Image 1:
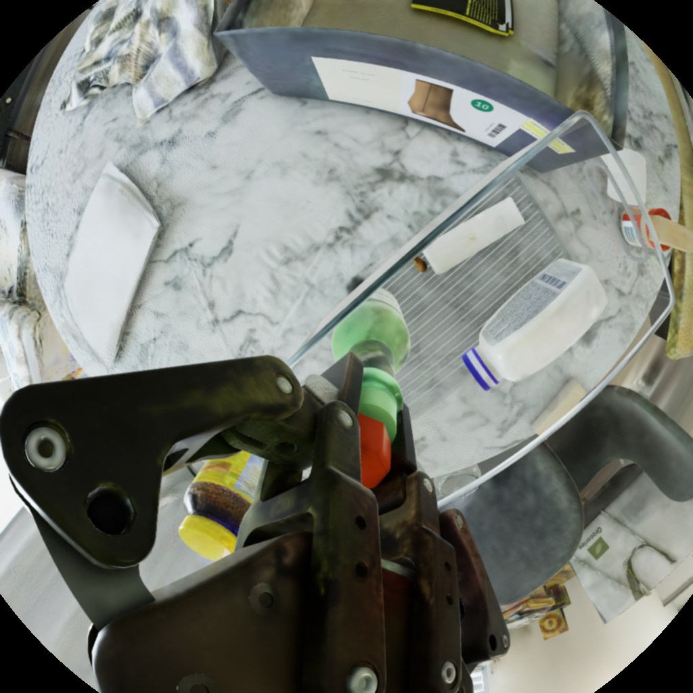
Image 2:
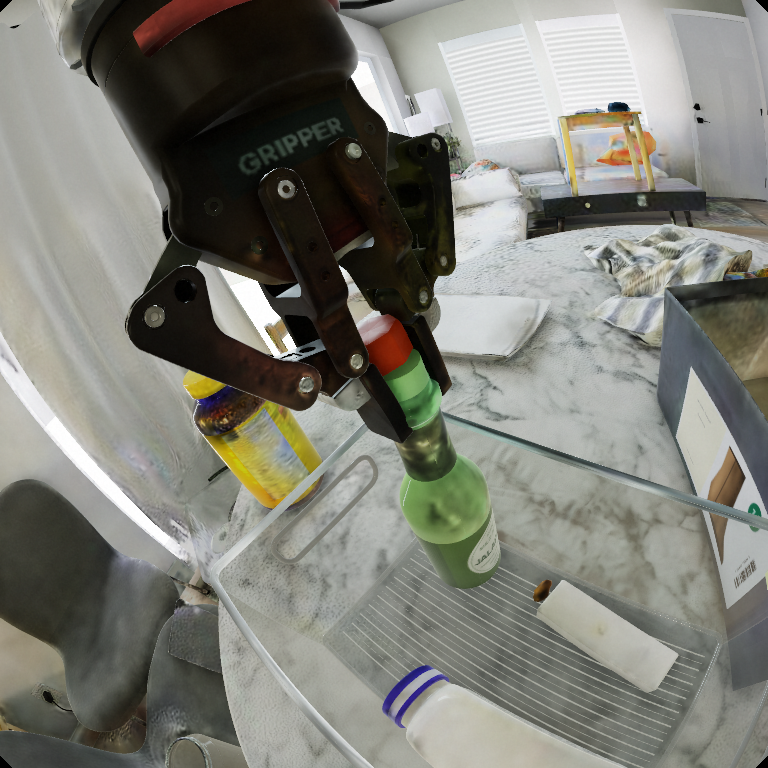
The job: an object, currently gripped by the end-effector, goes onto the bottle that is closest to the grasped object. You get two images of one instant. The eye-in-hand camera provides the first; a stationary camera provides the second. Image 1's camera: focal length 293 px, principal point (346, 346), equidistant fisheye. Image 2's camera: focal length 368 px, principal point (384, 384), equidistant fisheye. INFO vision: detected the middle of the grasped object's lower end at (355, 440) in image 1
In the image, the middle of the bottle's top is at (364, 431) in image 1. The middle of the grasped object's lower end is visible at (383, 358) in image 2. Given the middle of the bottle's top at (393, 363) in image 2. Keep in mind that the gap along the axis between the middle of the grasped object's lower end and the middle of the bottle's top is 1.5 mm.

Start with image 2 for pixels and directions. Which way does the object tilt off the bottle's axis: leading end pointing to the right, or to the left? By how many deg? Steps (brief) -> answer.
Leading end at (383, 358)
10 mm back along its center line: (372, 338)
If it were straight, that would be at (375, 337)
The difference has a component of 2.6 px to the left
At about 2.64 px/mm, that's 2.6 / 2.64 = 1.0 mm
Its rear end leans asin(1.0 / 10) = 6° that way, so its leading end points to the right
Answer: Right, 6 degrees
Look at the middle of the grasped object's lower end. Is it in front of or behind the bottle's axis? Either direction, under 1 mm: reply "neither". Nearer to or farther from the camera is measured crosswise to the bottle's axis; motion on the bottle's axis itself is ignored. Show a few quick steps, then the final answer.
Image 2: leading end at (383, 358), bottle at (393, 363)
Image 1: leading end at (355, 440), bottle at (364, 431)
Let g be the gap along the axis, d the offset away from image 2's camera, and s the offset to the right in image 2
s ≈ -2.7 mm
In image 2 it looks 3.0 mm out along the axis: 0.85 g + 0.52 d + 0.01 s = 3.0
In image 1 it looks -2.9 mm across the axis (right is positive): -0.98 d - 0.18 s = -2.9
Solving: g = 1.4 mm, d = 3.5 mm
Answer: Behind
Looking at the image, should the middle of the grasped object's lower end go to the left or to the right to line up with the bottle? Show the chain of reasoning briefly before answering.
Leading end at (383, 358), bottle at (393, 363)
Gap along the axis ≈ 1.5 mm
Pushed straight on, it lands at (384, 361)
Its miss has a component of 7.0 px to the left
Scale that way ≈ 2.57 px/mm
Offset = 7.0 / 2.57 = 2.7 mm
Answer: Right
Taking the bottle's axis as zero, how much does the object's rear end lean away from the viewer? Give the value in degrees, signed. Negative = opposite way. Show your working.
If it were straight, the object would be seen about 60° from end-on
It's seen about 62° from end-on
Its rear end leans 62 - 60 = 2° away from the viewer, so its leading end points toward the viewer
Answer: 2
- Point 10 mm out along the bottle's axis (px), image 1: (363, 449)
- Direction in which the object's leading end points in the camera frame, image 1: [0.11, -0.43, 0.89]
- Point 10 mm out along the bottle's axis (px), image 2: (384, 341)
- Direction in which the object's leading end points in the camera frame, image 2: [0.42, 0.74, 0.53]
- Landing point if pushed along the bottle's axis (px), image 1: (355, 438)
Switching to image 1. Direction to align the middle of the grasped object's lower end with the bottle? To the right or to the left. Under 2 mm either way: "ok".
Right
